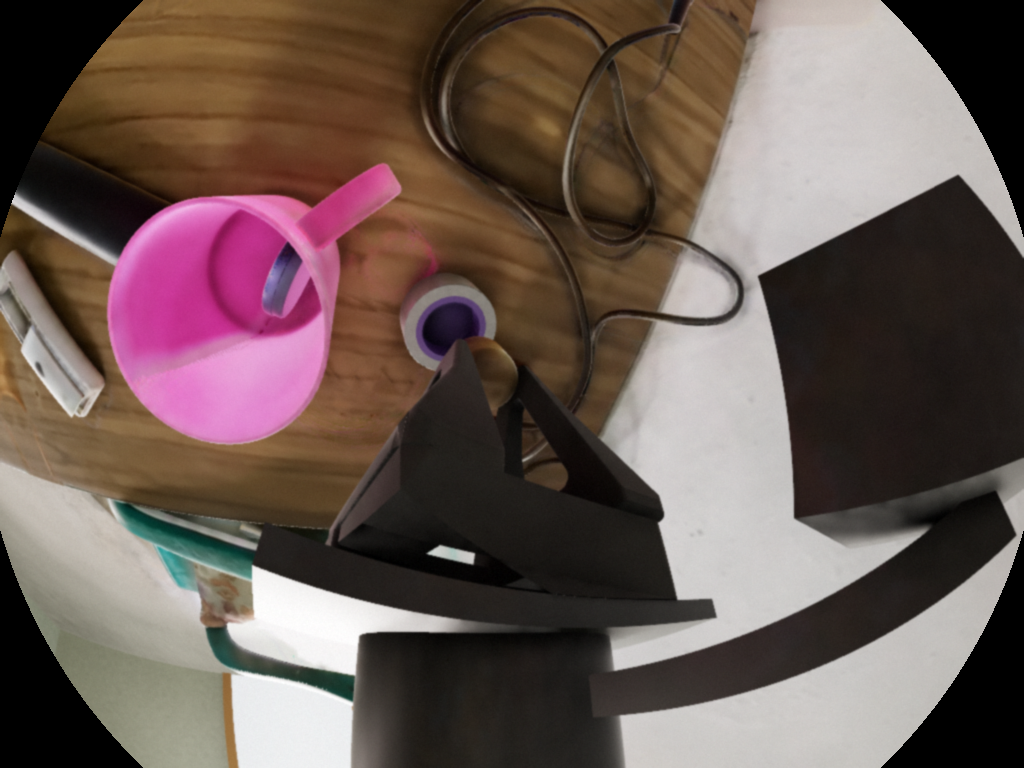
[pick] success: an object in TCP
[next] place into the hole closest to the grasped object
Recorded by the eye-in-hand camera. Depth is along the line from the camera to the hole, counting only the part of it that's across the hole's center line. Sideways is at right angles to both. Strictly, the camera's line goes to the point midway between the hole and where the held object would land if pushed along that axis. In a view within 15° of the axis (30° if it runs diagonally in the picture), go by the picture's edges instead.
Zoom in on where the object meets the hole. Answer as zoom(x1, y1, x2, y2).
zoom(350, 260, 530, 440)
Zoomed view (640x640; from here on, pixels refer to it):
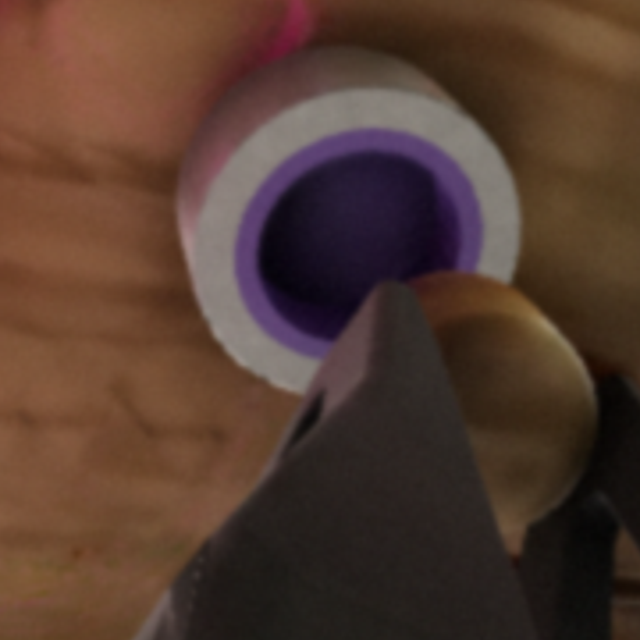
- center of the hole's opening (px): (360, 249)
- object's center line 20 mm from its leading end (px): (483, 432)
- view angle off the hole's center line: 26°
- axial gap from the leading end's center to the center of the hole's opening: 0.048 m
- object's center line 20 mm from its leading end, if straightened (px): (497, 464)
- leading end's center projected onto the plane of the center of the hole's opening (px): (355, 228)
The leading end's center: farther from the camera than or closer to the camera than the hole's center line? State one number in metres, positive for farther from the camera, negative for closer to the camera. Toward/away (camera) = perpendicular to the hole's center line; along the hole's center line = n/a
-0.003
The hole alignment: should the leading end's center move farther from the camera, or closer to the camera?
farther
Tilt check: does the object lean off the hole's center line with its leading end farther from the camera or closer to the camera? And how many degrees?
farther, 12°
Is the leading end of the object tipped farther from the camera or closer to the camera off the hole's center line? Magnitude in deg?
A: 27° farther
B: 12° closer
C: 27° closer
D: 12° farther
D
